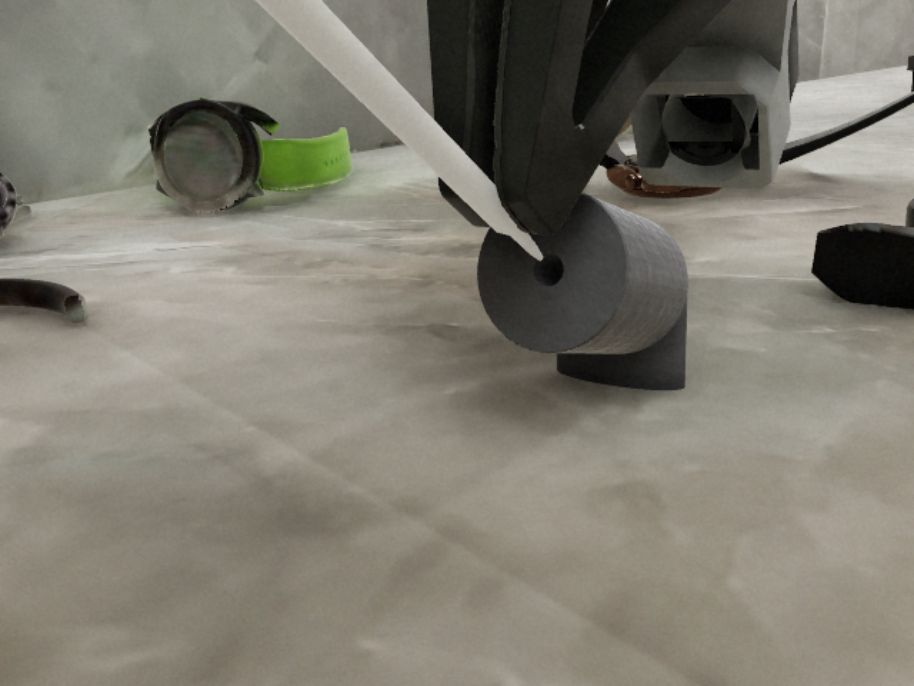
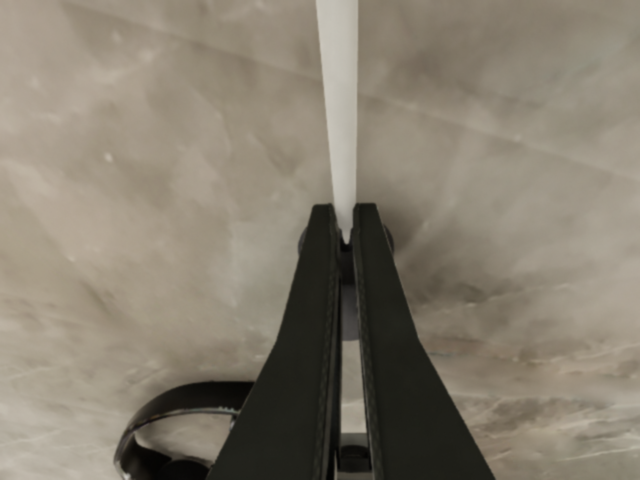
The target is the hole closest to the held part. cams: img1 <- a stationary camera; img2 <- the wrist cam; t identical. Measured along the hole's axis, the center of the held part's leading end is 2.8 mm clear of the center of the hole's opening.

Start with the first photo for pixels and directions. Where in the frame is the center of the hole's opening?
[548, 270]
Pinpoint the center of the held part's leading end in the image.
[540, 258]
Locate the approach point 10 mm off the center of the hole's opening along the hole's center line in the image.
[521, 264]
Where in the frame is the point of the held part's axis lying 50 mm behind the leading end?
[380, 95]
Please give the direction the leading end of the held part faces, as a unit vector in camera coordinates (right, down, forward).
[0.44, 0.29, 0.85]
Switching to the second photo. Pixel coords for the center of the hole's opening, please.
[345, 244]
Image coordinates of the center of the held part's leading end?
[346, 242]
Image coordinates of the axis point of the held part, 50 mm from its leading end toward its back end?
[341, 122]
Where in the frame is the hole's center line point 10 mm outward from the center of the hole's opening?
[345, 220]
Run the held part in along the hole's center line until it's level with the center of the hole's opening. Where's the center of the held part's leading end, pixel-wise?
[346, 249]
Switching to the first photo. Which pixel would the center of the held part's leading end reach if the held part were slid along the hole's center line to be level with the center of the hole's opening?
[548, 259]
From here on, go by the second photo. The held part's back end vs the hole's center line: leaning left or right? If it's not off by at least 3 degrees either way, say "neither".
neither
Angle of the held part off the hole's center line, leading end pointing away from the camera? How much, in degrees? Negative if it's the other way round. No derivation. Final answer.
+16
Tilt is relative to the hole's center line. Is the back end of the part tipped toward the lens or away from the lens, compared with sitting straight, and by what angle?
Toward the lens, 16°
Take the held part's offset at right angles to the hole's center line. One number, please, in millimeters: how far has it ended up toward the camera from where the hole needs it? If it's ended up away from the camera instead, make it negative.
+1.7 mm
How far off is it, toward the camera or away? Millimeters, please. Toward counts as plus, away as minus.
+1.7 mm
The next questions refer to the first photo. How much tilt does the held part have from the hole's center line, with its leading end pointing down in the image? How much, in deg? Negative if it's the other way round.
+16
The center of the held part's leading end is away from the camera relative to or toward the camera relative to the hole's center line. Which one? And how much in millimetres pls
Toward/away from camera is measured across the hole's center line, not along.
away, 0.5 mm
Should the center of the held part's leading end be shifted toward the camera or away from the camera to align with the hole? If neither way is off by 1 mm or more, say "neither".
neither
